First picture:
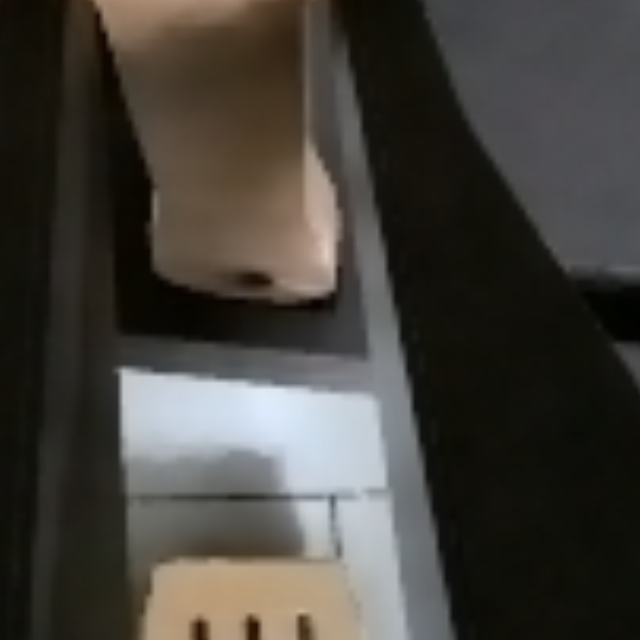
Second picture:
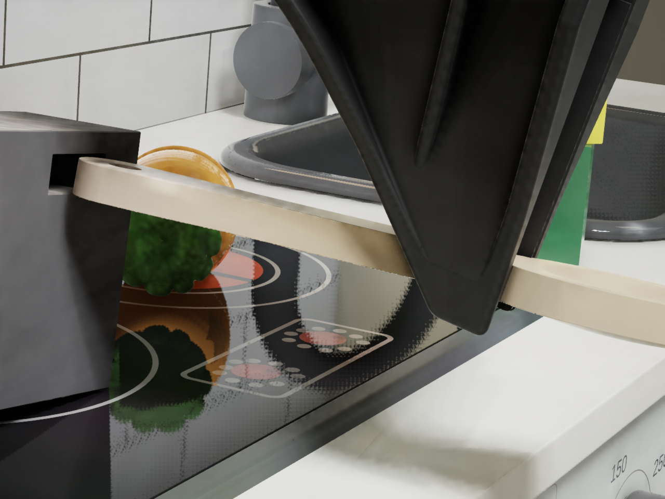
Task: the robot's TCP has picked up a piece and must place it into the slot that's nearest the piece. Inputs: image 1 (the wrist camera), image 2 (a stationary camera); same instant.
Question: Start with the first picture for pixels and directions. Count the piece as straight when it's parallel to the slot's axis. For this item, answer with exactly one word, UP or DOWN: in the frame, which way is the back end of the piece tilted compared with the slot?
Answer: UP
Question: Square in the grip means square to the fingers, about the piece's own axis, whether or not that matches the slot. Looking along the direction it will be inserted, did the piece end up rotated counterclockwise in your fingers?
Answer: No
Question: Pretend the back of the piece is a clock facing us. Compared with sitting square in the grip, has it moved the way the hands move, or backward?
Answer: It has moved the way the hands move, 9°.
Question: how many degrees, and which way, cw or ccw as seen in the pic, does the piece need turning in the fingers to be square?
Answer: 9° ccw
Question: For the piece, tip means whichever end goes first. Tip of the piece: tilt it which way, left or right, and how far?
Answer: 5° to the left
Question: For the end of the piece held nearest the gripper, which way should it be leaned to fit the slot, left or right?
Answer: right
